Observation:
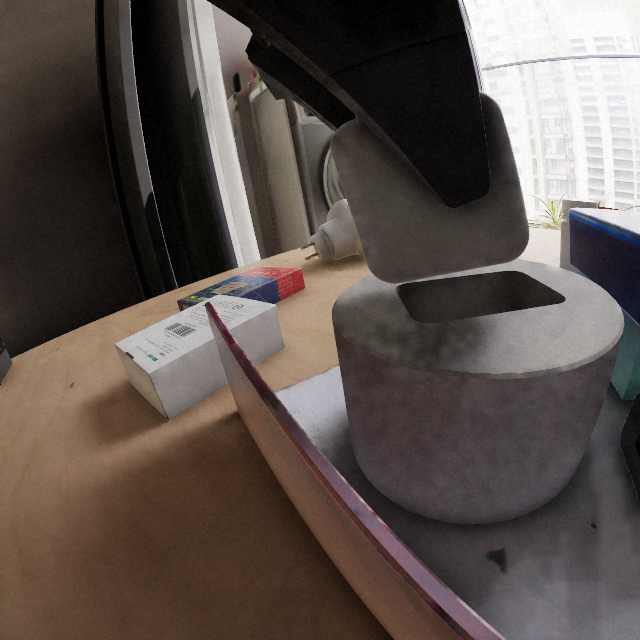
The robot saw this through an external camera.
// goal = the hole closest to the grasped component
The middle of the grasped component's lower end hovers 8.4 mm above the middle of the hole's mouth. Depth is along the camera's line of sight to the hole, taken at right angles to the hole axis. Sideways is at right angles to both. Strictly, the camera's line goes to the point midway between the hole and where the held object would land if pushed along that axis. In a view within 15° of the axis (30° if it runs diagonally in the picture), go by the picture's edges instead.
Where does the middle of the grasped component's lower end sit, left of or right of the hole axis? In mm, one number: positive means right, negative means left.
-7.7

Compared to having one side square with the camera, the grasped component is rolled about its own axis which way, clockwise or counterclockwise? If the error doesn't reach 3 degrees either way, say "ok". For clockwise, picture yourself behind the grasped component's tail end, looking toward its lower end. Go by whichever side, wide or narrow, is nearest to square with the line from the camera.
ok

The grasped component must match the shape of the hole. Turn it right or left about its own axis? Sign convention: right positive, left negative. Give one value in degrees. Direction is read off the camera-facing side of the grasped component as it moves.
15

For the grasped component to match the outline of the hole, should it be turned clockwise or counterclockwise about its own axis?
counterclockwise

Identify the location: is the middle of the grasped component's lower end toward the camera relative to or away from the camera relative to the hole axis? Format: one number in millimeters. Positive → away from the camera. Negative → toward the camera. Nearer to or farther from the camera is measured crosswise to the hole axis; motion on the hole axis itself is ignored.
0.3

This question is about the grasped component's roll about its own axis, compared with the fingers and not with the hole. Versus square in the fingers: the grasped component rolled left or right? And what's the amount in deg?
left, 15 degrees

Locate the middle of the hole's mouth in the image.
[478, 291]

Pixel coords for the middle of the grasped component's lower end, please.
[450, 261]

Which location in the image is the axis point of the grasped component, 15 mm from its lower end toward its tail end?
[438, 208]

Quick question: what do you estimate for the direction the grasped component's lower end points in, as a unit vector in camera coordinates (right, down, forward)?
[0.31, 0.89, 0.34]

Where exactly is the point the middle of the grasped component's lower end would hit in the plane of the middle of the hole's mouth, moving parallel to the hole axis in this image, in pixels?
[451, 291]
